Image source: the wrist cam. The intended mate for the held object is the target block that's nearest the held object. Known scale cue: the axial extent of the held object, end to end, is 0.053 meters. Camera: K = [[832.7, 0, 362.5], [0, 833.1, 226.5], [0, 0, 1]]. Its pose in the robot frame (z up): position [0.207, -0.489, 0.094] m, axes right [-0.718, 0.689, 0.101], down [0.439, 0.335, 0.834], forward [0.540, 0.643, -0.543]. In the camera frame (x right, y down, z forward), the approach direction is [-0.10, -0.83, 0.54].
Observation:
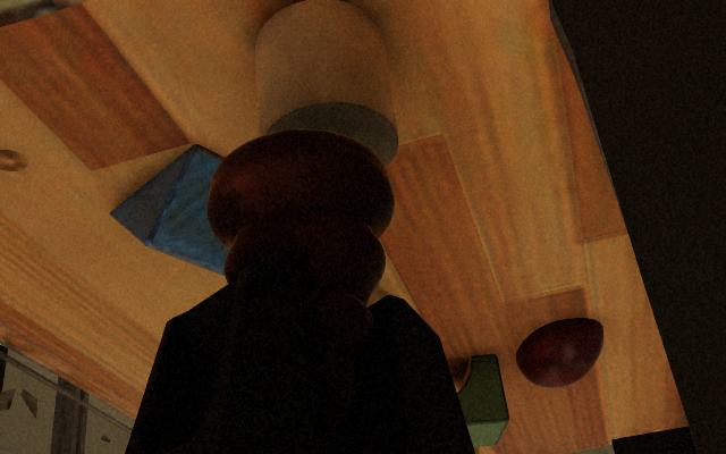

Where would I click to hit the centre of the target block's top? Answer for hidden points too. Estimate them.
(330, 150)
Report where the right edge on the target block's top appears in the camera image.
(399, 144)
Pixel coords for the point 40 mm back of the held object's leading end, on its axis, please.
(313, 377)
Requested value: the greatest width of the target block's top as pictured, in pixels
140 px
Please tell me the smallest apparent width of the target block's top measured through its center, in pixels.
86 px
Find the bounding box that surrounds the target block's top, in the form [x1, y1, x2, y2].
[259, 103, 398, 191]
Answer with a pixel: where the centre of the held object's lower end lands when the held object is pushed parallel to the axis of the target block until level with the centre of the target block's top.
(294, 118)
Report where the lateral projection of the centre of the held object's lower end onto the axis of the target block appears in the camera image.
(335, 205)
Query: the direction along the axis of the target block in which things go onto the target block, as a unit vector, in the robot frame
[0.00, 0.00, -1.00]
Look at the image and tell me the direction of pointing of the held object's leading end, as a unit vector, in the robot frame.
[0.00, 0.00, -1.00]
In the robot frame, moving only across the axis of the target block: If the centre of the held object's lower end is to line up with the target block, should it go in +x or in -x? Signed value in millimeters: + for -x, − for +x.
-2.8
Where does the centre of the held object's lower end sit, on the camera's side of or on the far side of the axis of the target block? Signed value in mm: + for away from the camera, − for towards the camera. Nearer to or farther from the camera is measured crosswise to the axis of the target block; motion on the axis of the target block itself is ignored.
-10.8
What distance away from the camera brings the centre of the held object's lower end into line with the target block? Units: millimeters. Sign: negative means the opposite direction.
+10.8
